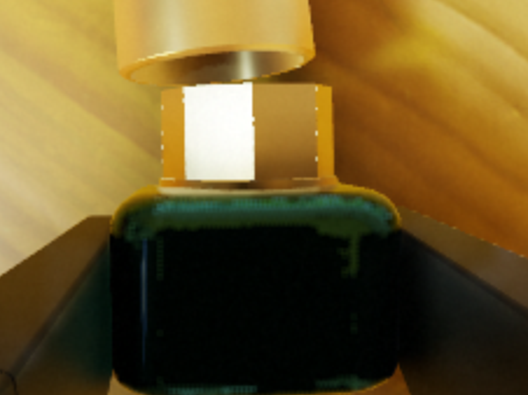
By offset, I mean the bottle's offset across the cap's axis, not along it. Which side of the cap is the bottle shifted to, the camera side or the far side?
The camera side, 3.4 mm.
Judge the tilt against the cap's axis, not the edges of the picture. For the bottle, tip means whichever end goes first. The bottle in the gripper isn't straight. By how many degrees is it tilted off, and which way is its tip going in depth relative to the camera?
3°, tip toward the camera
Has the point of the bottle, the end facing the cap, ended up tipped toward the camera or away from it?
Toward the camera
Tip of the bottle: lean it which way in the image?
Left
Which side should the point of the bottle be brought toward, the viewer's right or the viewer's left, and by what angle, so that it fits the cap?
The viewer's left, 5°
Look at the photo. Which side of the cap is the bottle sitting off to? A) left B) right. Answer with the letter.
B
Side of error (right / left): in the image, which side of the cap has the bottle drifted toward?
Right
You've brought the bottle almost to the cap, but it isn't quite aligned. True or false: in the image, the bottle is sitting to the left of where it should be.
False
